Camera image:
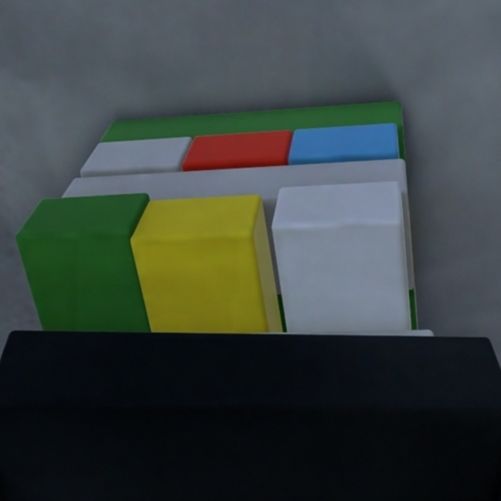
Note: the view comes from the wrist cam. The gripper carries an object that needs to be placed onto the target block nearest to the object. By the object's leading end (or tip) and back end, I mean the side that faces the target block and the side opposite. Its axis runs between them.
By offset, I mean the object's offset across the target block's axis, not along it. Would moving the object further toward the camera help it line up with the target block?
No
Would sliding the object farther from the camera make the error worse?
No
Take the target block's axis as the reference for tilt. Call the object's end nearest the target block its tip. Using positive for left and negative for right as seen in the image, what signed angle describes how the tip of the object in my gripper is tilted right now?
9°
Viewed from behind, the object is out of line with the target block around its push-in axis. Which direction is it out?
Clockwise
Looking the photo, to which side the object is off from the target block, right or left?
Right
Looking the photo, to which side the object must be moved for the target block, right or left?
Left
